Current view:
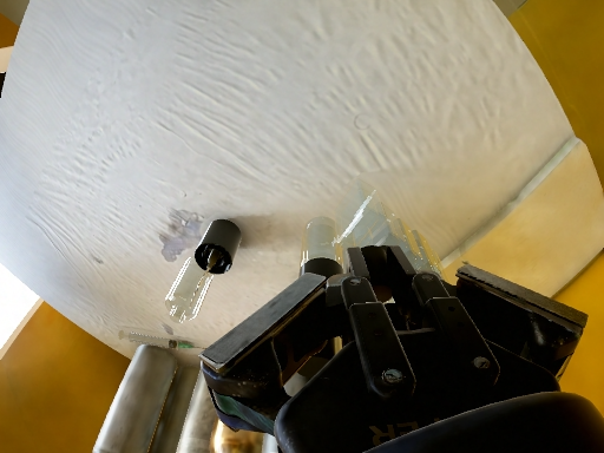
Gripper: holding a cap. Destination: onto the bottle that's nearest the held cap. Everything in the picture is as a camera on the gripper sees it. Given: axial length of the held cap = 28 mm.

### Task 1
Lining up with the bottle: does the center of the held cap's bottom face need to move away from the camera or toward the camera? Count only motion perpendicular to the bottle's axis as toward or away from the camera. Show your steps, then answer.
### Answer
Leading end at (369, 256), bottle at (363, 242)
Gap along the axis ≈ 20.3 mm
Pushed straight on, it lands at (365, 237)
Its miss has a component of 4.8 px toward the camera
Scale that way ≈ 1.29 px/mm
Offset = 4.8 / 1.29 = 3.7 mm
Answer: away
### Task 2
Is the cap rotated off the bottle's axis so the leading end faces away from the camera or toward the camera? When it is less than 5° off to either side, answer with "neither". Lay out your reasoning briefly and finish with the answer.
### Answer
If it were straight, the cap would be seen about 38° from end-on
It's seen about 50° from end-on
Its tail end leans 50 - 38 = 12° away from the camera, so its leading end points toward the camera
Answer: toward
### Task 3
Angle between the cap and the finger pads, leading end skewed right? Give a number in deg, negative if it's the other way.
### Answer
0
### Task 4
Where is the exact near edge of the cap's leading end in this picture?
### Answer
(367, 245)
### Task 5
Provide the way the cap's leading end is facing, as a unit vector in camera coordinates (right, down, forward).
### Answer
[0.01, -0.68, 0.73]
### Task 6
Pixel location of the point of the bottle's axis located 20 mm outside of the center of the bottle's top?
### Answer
(367, 262)
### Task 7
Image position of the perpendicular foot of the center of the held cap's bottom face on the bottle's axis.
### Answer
(367, 262)
